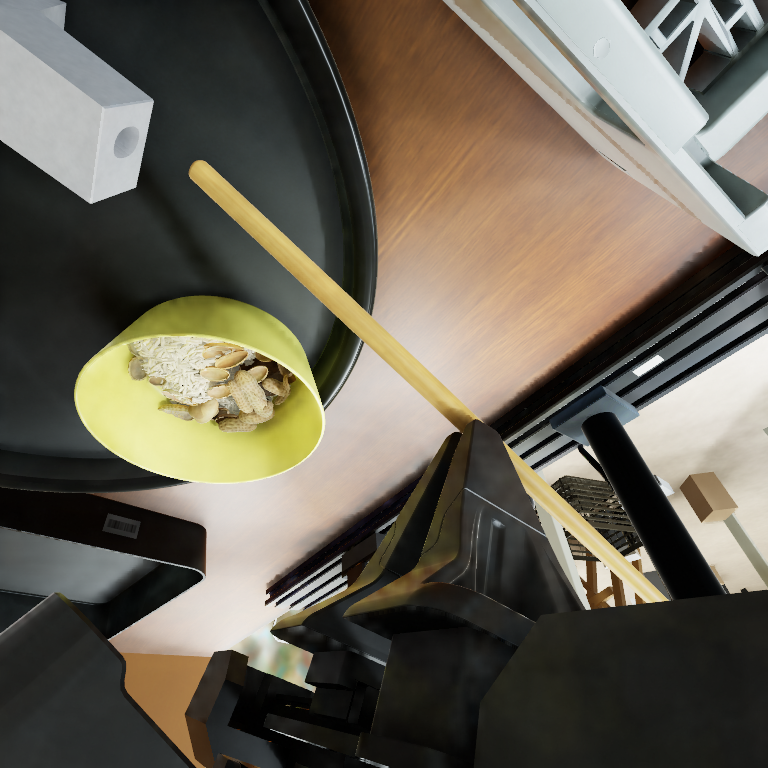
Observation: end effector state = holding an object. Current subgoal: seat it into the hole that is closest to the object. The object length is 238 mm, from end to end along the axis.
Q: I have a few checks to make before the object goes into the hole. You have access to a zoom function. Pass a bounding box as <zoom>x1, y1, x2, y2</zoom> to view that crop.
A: <zoom>70, 0, 320, 250</zoom>
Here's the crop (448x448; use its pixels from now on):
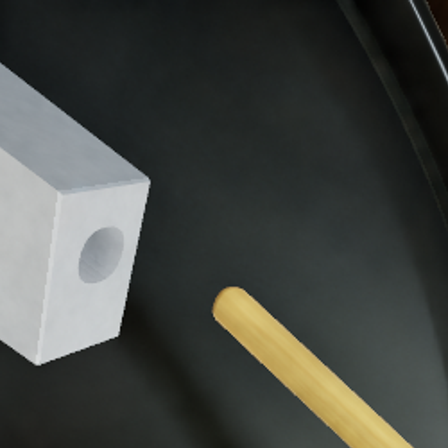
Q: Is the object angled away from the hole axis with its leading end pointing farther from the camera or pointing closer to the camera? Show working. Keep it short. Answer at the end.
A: If it were straight, the object would be seen about 67° from end-on
It's seen about 60° from end-on
Its tail end leans 67 - 60 = 7° closer to the camera, so its leading end points farther from the camera
Answer: farther
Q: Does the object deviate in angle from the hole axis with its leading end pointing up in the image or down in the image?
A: up
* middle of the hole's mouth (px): [101, 255]
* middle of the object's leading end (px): [224, 300]
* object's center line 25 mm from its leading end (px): [330, 399]
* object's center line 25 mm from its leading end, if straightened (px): [344, 390]
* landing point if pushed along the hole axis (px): [124, 223]
